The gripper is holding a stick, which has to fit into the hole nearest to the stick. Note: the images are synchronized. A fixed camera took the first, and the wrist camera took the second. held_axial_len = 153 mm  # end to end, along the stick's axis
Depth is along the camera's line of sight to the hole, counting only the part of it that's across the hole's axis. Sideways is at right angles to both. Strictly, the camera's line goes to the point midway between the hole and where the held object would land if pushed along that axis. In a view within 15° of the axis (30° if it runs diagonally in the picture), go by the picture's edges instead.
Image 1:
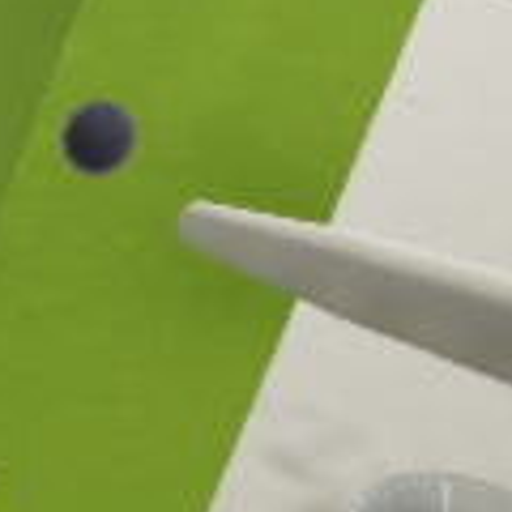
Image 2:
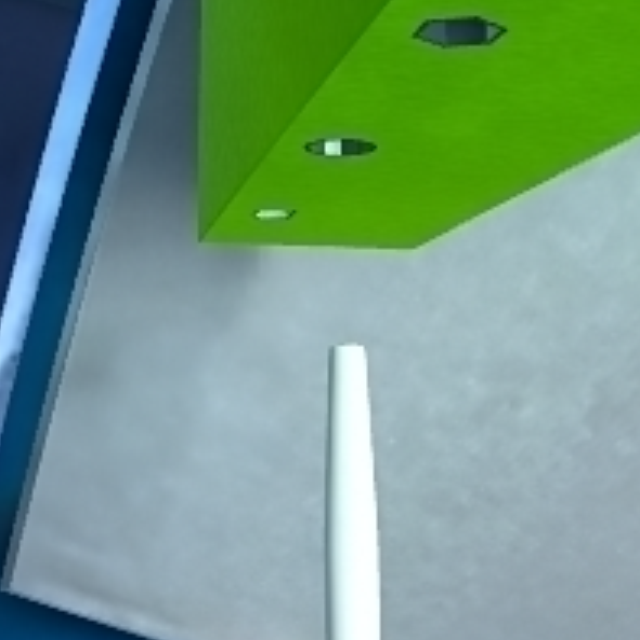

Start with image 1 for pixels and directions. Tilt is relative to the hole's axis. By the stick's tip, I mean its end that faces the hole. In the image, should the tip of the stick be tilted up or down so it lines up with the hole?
up

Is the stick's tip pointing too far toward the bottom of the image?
Yes

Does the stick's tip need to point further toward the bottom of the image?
No

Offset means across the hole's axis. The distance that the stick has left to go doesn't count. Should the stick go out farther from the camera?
No

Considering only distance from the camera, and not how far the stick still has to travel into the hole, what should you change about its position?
Move it closer to the camera

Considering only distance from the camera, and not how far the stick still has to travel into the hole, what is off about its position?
It is too far from the camera

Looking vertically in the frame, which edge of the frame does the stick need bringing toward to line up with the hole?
The top edge

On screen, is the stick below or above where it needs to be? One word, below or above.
below
